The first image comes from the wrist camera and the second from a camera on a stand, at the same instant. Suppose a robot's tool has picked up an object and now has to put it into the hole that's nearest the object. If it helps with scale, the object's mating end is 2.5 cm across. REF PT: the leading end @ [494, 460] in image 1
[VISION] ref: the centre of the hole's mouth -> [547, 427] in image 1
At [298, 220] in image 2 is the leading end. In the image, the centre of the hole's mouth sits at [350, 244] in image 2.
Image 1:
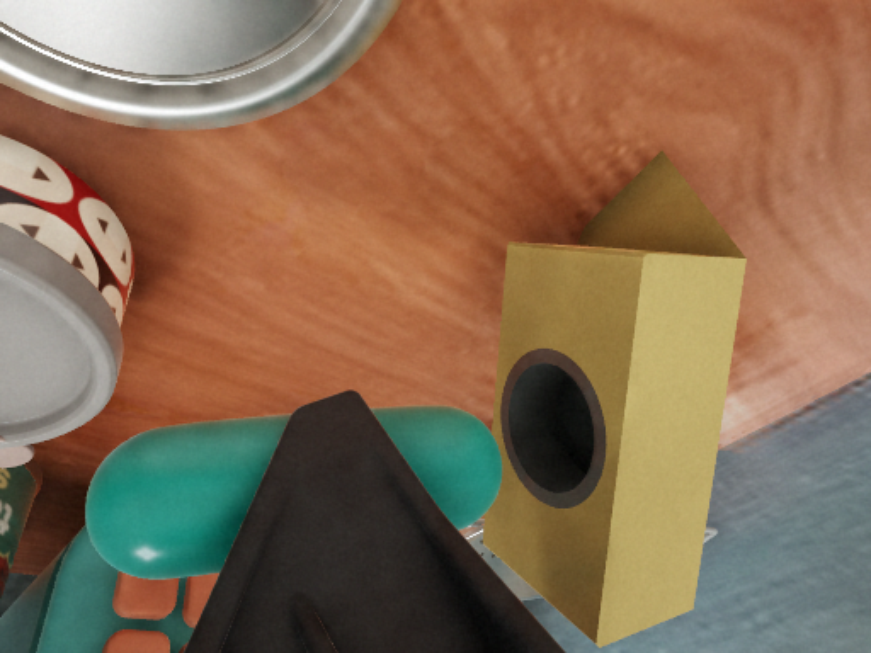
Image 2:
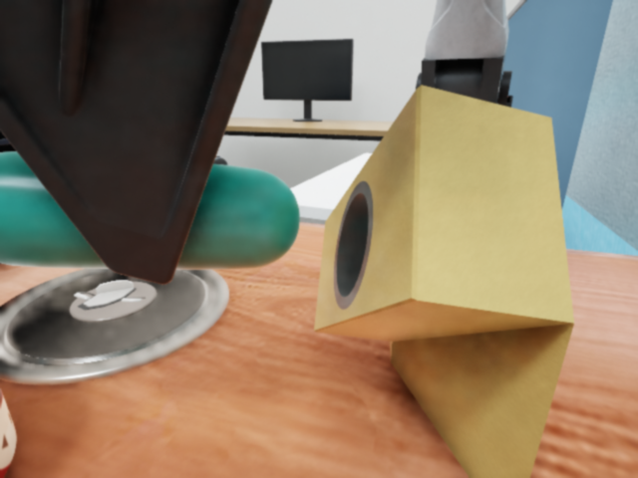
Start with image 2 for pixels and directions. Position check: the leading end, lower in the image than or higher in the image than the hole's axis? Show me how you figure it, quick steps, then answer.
Leading end at [298, 220], hole at [350, 244]
Gap along the axis ≈ 15.5 mm
Pushed straight in, it lands at [356, 230]
Its miss has a component of 14.9 px toward the top of the picture
Scale that way ≈ 3.74 px/mm
Offset = 14.9 / 3.74 = 4.0 mm
Answer: higher
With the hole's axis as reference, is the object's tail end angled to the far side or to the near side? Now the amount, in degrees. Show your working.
If it were straight, the object would be seen about 84° from end-on
It's seen about 79° from end-on
Its tail end leans 84 - 79 = 5° to the near side, so its leading end points to the far side
Answer: 5 deg to the near side
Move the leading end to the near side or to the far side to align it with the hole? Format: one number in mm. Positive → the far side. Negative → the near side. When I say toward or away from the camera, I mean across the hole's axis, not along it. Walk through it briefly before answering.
Image 2: leading end at [298, 220], hole at [350, 244]
Image 1: leading end at [494, 460], hole at [547, 427]
Let g be the gap along the axis, d the offset away from image 2's camera, and s the offset downward in image 2
s ≈ -4.0 mm
In image 2 it looks 14.1 mm out along the axis: 0.97 g + 0.25 d + 0.01 s = 14.1
In image 1 it looks 5.2 mm across the axis (down is positive): -0.72 d - 0.69 s = 5.2
Solving: g = 15.5 mm, d = -3.4 mm
Answer: 3.4
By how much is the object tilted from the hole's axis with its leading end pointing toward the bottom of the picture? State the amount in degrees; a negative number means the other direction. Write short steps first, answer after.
Leading end at [298, 220]
50 mm back along its center line: [79, 211]
If it were straight, that would be at [88, 183]
The difference has a component of 28.7 px toward the bottom of the picture
At about 4.37 px/mm, that's 28.7 / 4.37 = 6.6 mm
Its tail end leans asin(6.6 / 50) = 8° that way, so its leading end points toward the top of the picture
Answer: -8
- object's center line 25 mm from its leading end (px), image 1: [376, 475]
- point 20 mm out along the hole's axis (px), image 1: [471, 438]
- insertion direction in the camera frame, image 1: [0.87, -0.03, 0.49]
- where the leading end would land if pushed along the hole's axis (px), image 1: [552, 450]
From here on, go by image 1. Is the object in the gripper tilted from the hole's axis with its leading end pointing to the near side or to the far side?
near side
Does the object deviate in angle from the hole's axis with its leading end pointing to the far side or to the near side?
near side
